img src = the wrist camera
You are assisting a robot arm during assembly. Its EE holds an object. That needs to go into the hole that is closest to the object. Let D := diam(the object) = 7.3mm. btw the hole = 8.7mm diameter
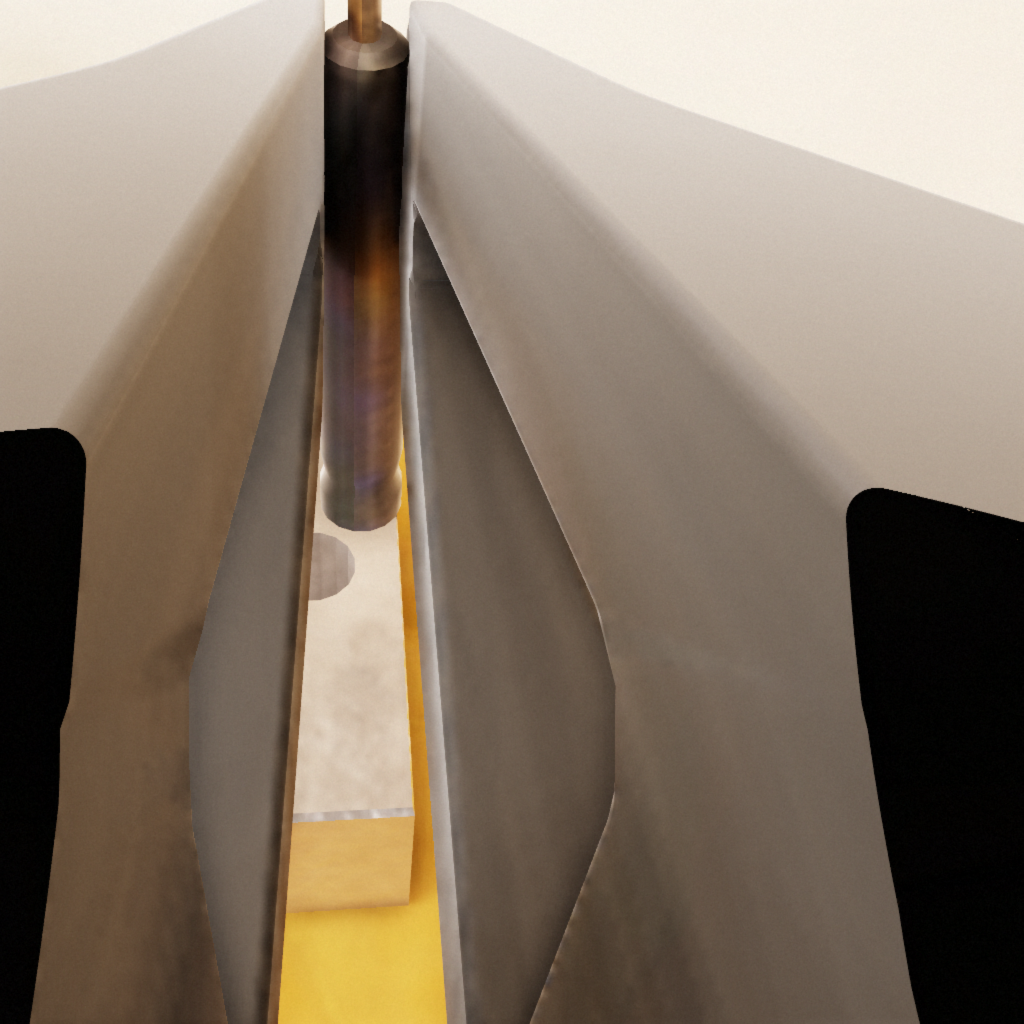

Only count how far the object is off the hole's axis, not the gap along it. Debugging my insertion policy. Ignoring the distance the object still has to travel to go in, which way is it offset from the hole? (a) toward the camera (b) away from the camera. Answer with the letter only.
a
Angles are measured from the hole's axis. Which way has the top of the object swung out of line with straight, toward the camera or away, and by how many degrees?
Toward the camera, 3°
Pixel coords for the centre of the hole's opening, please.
(311, 565)
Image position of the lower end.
(360, 504)
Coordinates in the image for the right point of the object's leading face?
(401, 503)
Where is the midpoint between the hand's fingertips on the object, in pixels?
(364, 95)
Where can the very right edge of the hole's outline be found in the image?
(355, 564)
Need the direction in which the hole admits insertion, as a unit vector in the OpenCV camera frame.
[-0.09, 0.66, 0.75]
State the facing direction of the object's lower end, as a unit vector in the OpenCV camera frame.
[-0.10, 0.62, 0.78]
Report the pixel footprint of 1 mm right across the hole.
10.1
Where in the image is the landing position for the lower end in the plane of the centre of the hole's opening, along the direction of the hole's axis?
(361, 588)
